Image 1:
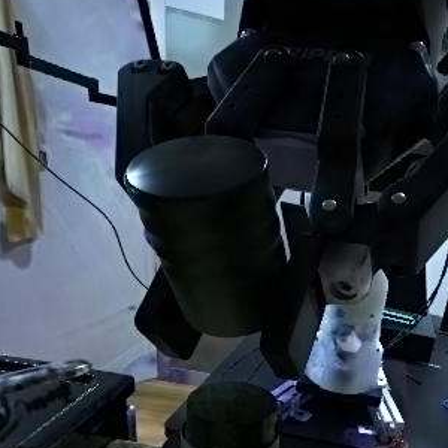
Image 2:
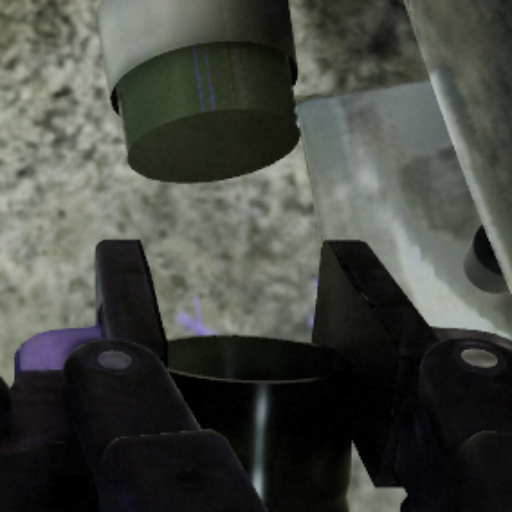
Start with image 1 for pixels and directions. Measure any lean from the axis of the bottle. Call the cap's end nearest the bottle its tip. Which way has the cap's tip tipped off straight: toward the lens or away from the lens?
Away from the lens, by 23°.

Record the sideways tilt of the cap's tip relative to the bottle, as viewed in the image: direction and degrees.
Right, 16°

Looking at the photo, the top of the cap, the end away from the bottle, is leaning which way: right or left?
left
